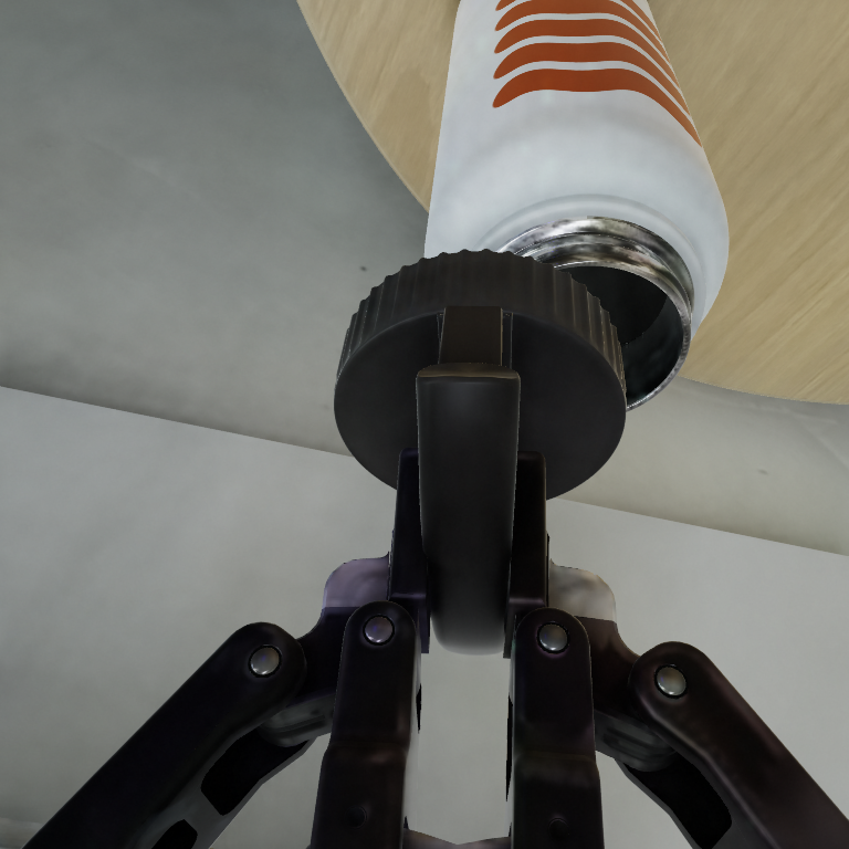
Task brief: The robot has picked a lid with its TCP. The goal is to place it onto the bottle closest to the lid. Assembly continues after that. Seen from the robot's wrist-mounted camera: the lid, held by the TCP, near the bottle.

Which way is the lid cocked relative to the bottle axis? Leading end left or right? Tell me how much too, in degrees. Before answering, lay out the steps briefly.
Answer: Leading end at (480, 364)
50 mm back along its center line: (471, 528)
If it were straight, that would be at (473, 529)
The difference has a component of 1.8 px left
At about 4.86 px/mm, that's 1.8 / 4.86 = 0.4 mm
Its rear end leans asin(0.4 / 50) = 0° that way
Answer: 0°
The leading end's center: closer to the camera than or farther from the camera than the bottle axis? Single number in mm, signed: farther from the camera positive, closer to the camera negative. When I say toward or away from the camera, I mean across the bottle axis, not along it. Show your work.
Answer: Leading end at (480, 364), bottle at (580, 350)
Gap along the axis ≈ 14.6 mm
Pushed straight on, it lands at (481, 327)
Its miss has a component of 28.0 px closer to the camera
Scale that way ≈ 2.86 px/mm
Offset = 28.0 / 2.86 = 9.8 mm
Answer: -9.8
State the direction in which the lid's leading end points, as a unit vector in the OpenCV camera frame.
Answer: [0.08, -0.73, 0.68]
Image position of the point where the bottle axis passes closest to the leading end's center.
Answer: (584, 388)
